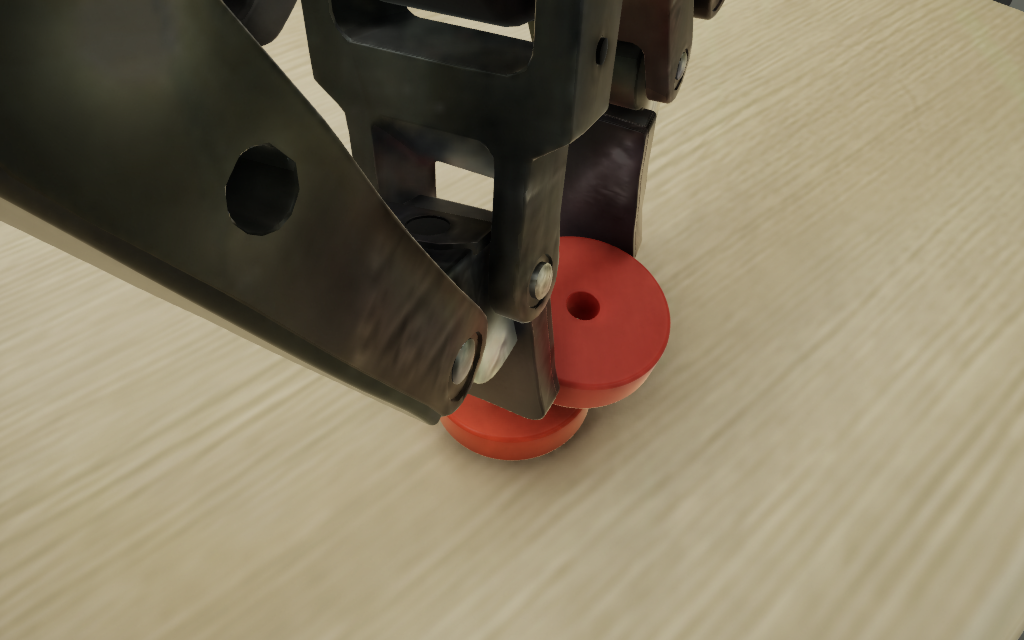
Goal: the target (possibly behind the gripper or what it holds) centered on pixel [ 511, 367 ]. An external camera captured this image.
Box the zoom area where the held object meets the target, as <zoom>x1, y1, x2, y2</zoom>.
<zoom>390, 80, 930, 620</zoom>
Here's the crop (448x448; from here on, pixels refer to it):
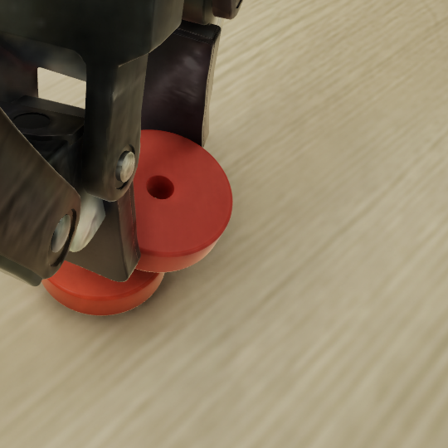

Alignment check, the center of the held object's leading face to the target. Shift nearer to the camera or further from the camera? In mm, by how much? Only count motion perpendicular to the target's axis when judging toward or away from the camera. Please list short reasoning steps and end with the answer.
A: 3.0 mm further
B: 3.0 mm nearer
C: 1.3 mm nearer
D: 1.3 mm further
Bottom at (151, 208), target at (101, 238)
Gap along the axis ≈ 10.3 mm
Pushed straight on, it lands at (149, 231)
Its miss has a component of 9.2 px further from the camera
Scale that way ≈ 3.06 px/mm
Offset = 9.2 / 3.06 = 3.0 mm
So: B

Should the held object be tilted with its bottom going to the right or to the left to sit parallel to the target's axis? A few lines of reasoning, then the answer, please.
Bottom at (151, 208)
10 mm back along its center line: (160, 186)
If it were straight, that would be at (154, 182)
The difference has a component of 6.1 px to the right
At about 4.18 px/mm, that's 6.1 / 4.18 = 1.5 mm
Its top leans asin(1.5 / 10) = 9° that way, so its bottom points to the left
So: right

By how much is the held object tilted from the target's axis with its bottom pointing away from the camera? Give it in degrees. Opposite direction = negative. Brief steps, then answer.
Bottom at (151, 208)
10 mm back along its center line: (160, 186)
If it were straight, that would be at (154, 182)
The difference has a component of 3.1 px nearer to the camera
At about 3.18 px/mm, that's 3.1 / 3.18 = 1.0 mm
Its top leans asin(1.0 / 10) = 6° that way, so its bottom points further from the camera
So: 6

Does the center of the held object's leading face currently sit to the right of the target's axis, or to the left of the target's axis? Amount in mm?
right, 12.8 mm

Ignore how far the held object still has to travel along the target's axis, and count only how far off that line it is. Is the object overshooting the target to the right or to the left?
right
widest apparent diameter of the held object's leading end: 143 px
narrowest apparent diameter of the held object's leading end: 119 px
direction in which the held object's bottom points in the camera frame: [-0.13, 0.53, 0.84]
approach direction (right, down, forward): [0.01, 0.62, 0.78]
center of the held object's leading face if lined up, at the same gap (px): (100, 214)
